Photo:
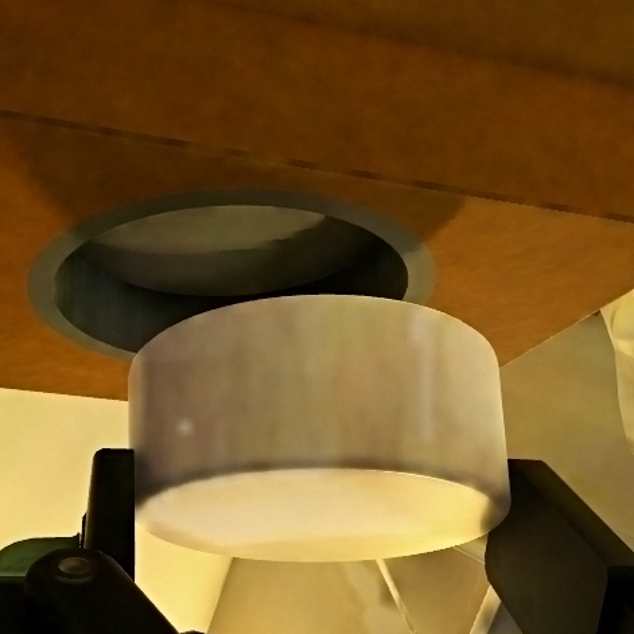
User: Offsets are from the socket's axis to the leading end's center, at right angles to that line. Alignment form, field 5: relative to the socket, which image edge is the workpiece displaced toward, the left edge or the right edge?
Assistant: Right edge
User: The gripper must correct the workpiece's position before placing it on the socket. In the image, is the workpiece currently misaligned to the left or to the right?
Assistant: To the right
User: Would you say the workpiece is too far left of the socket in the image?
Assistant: No
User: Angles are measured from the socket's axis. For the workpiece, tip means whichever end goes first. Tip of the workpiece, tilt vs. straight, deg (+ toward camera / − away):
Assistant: -2°
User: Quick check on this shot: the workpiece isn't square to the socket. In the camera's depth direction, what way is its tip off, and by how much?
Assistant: Away from the camera, 2°
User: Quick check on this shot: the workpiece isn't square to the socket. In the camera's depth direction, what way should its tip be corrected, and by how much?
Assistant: Toward the camera, 2°
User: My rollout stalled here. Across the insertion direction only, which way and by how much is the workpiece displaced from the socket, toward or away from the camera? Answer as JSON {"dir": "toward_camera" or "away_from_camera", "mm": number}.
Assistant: {"dir": "toward_camera", "mm": 5}
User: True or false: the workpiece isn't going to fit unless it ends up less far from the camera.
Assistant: False
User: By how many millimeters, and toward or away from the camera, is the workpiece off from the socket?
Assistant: 5 mm toward the camera.
